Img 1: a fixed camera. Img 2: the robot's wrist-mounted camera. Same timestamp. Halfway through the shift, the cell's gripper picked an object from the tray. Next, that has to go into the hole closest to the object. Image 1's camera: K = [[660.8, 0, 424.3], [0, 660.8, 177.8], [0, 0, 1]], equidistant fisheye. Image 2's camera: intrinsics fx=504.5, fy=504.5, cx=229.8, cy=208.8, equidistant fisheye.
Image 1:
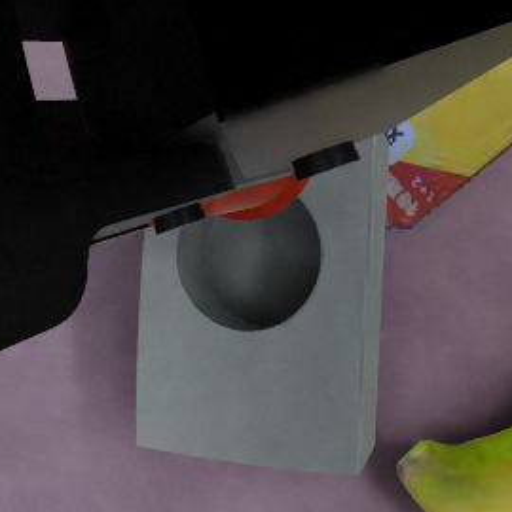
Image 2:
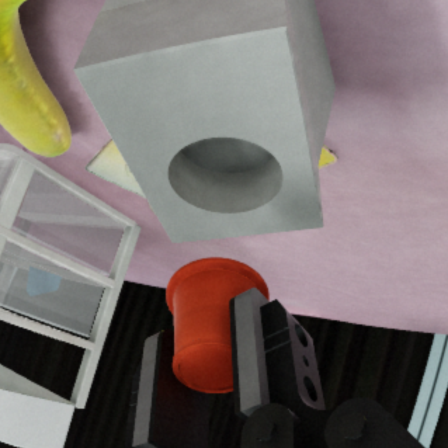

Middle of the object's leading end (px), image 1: (240, 135)
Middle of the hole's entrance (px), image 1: (246, 253)
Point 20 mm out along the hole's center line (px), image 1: (214, 249)
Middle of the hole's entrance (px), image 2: (225, 178)
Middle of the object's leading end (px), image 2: (217, 295)
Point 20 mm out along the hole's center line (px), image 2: (221, 233)
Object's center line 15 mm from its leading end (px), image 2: (215, 332)
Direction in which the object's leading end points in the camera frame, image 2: [0.02, -0.56, 0.83]
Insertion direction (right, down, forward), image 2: [0.04, -0.79, 0.61]
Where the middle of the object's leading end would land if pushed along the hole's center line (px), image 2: (222, 221)
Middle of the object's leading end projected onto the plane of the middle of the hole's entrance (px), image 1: (280, 162)
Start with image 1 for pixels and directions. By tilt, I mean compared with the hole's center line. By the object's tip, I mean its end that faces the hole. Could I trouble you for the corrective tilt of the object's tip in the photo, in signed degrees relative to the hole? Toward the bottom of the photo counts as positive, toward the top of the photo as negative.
+19°
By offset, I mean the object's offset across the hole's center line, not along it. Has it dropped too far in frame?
No
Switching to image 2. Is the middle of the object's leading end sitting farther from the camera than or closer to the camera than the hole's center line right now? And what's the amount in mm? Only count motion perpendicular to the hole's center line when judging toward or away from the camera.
21.8 mm farther
